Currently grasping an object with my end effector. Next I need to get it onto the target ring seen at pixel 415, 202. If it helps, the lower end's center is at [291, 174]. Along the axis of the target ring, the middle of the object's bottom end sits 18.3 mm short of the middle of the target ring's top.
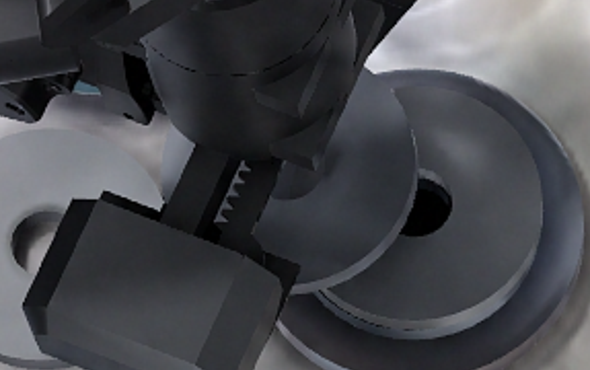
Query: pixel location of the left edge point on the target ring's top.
[288, 221]
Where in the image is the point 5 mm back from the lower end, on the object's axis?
[289, 168]
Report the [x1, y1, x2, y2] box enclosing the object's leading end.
[165, 57, 417, 294]
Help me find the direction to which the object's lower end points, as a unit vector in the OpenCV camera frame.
[0.11, 0.35, 0.93]
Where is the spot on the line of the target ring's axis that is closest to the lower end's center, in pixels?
[412, 178]
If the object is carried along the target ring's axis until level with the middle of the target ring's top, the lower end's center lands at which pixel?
[295, 198]
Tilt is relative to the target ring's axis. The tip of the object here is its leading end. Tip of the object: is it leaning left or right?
Right.
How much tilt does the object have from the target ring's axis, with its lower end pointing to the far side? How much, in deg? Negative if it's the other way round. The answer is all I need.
0
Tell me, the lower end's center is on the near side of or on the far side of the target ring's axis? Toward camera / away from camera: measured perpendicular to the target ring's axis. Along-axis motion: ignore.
far side
